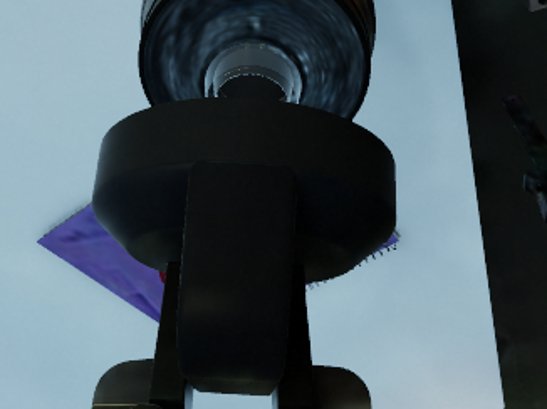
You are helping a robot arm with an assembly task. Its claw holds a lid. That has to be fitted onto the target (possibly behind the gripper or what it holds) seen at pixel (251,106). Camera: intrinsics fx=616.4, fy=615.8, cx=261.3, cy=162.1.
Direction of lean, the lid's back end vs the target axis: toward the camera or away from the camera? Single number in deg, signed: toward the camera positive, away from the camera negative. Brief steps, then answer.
If it were straight, the lid would be seen about 41° from end-on
It's seen about 66° from end-on
Its back end leans 66 - 41 = 25° away from the camera, so its leading end points toward the camera
Answer: -25

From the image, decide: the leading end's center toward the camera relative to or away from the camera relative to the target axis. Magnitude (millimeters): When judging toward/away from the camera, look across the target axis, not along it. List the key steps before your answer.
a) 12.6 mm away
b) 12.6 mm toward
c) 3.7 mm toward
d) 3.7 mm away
Leading end at (247, 169), target at (251, 106)
Gap along the axis ≈ 34.2 mm
Pushed straight on, it lands at (253, 96)
Its miss has a component of 9.9 px toward the camera
Scale that way ≈ 2.71 px/mm
Offset = 9.9 / 2.71 = 3.7 mm
Answer: c

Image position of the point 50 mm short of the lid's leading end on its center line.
(233, 370)

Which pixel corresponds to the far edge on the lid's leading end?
(242, 217)

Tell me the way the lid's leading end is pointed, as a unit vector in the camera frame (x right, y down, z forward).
[0.05, -0.91, 0.41]
